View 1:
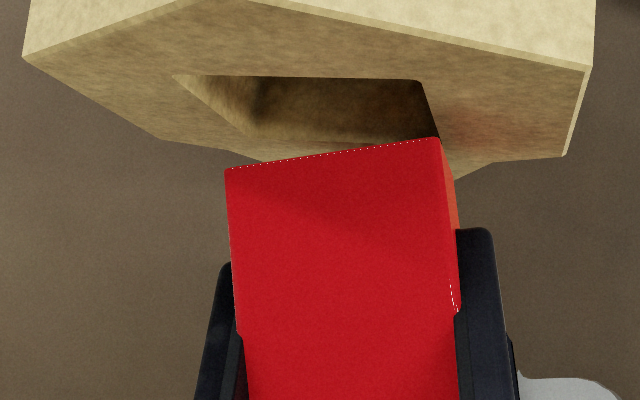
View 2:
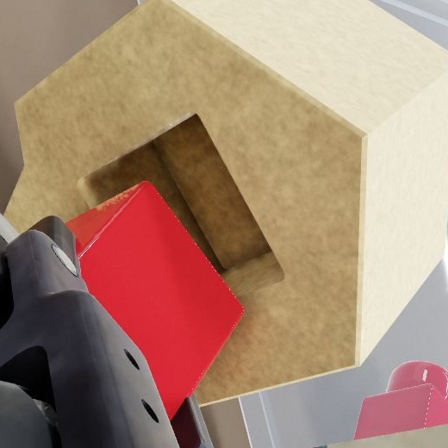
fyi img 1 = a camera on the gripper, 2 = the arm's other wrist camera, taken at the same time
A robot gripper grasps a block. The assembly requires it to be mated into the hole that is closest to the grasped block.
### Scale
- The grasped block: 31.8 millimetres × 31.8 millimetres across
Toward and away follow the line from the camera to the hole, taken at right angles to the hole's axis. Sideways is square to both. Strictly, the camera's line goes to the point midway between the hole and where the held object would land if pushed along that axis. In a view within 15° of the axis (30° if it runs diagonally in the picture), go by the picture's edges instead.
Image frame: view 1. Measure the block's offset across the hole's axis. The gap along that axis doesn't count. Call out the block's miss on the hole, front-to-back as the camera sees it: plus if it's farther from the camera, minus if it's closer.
+4.7 mm

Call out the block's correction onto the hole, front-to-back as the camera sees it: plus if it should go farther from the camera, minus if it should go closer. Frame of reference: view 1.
-4.7 mm

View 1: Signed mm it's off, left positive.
-5.4 mm

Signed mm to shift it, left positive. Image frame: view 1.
5.4 mm

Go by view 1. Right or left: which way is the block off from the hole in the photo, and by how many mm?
Right, 5.4 mm

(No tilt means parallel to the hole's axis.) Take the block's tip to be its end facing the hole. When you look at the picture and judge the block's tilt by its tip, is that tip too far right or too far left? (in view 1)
The tip is too far left.
